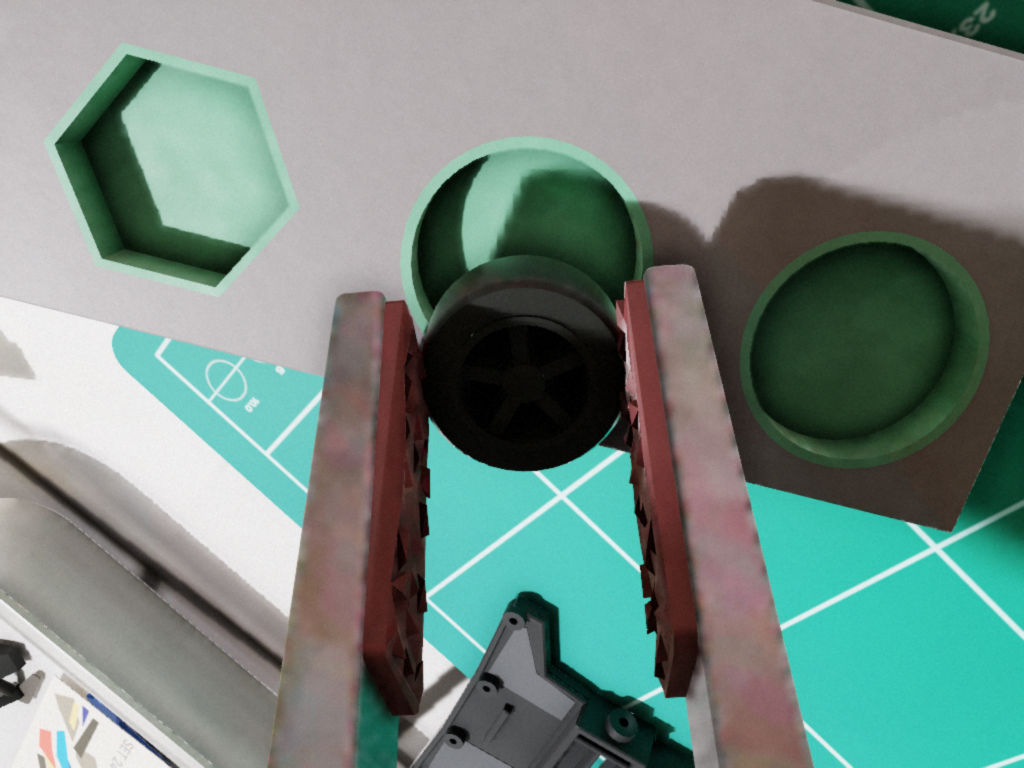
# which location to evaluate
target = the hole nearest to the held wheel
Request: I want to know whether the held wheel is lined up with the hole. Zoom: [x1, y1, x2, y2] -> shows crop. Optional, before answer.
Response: [260, 140, 810, 690]
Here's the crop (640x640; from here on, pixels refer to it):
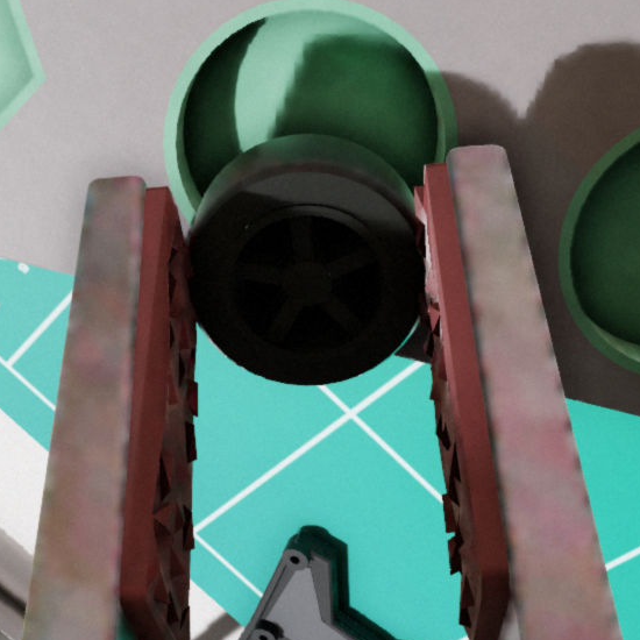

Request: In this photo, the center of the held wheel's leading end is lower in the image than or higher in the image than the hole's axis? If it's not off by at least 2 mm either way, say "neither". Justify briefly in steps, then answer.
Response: Leading end at (308, 240), hole at (310, 147)
Gap along the axis ≈ 3.0 mm
Pushed straight in, it lands at (308, 233)
Its miss has a component of 85.1 px down in the image
Scale that way ≈ 9.03 px/mm
Offset = 85.1 / 9.03 = 9.4 mm
So: lower

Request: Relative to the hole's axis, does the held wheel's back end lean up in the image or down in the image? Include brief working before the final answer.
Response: Leading end at (308, 240)
10 mm back along its center line: (307, 279)
If it were straight, that would be at (308, 268)
The difference has a component of 11.5 px down in the image
At about 9.69 px/mm, that's 11.5 / 9.69 = 1.2 mm
Its back end leans asin(1.2 / 10) = 7° that way, so its leading end points up in the image
So: down
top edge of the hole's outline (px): (311, 9)
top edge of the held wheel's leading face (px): (308, 130)
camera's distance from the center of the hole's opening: 11.6 cm
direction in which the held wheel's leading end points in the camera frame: [0.02, -0.42, 0.91]
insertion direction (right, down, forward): [0.02, -0.31, 0.95]
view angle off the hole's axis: 11°
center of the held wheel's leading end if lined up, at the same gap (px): (310, 153)
